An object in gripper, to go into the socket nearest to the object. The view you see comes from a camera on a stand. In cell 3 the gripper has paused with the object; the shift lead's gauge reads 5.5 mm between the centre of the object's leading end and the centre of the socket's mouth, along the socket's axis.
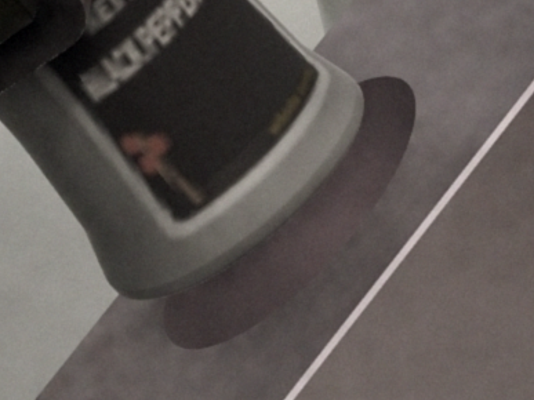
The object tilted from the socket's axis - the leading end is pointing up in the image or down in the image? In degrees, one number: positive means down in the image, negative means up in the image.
7
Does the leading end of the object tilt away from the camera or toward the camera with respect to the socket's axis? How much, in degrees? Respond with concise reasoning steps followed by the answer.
Leading end at (238, 190)
30 mm back along its center line: (103, 32)
If it were straight, that would be at (82, 51)
The difference has a component of 0.6 px toward the camera
At about 1.96 px/mm, that's 0.6 / 1.96 = 0.3 mm
Its tail end leans asin(0.3 / 30) = 1° that way, so its leading end points away from the camera
So: away, 1°
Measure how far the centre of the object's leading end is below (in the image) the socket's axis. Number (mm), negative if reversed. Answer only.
2.4
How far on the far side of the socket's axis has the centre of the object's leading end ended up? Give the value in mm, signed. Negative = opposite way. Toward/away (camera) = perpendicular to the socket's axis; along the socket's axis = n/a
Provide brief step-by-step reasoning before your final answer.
Leading end at (238, 190), socket at (286, 210)
Gap along the axis ≈ 5.5 mm
Pushed straight in, it lands at (266, 215)
Its miss has a component of 11.5 px away from the camera
Scale that way ≈ 2.57 px/mm
Offset = 11.5 / 2.57 = 4.5 mm
So: 4.5
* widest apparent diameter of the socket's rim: 349 px
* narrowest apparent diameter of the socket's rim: 125 px
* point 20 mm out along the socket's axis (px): (183, 118)
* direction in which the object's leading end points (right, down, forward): [0.63, 0.71, 0.32]
